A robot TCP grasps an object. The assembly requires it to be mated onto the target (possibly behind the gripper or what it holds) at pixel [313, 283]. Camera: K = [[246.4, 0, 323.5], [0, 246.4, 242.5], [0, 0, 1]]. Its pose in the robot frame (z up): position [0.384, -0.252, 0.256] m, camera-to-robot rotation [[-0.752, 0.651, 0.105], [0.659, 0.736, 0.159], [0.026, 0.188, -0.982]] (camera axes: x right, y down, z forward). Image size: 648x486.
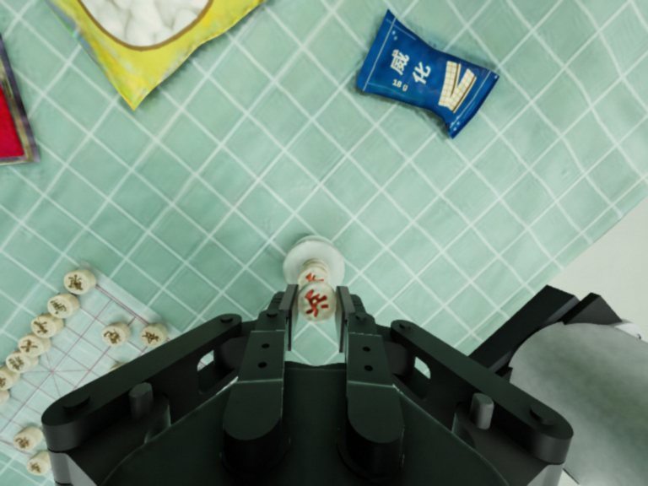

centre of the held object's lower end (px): (317, 299)
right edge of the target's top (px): (329, 283)
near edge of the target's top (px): (314, 267)
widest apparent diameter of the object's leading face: 39 px
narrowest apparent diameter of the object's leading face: 38 px
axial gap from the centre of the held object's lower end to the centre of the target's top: 3.00 cm
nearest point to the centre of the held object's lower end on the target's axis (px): (313, 299)
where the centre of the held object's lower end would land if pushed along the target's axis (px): (317, 283)

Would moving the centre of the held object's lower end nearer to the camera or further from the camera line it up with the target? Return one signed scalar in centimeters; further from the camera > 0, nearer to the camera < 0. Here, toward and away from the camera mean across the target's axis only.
0.05

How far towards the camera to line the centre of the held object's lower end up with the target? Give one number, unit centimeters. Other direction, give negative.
-0.05

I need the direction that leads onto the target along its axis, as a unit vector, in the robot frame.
[0.00, 0.00, -1.00]

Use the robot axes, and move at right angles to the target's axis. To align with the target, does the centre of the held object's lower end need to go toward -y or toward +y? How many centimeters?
0.14 cm -y

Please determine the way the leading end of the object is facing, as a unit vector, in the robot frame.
[0.09, 0.11, -0.99]

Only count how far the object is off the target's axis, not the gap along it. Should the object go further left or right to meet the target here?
left

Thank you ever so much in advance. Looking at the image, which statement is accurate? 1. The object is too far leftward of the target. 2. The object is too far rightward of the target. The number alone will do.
2

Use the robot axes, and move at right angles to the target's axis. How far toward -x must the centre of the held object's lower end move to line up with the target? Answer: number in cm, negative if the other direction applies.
-0.23
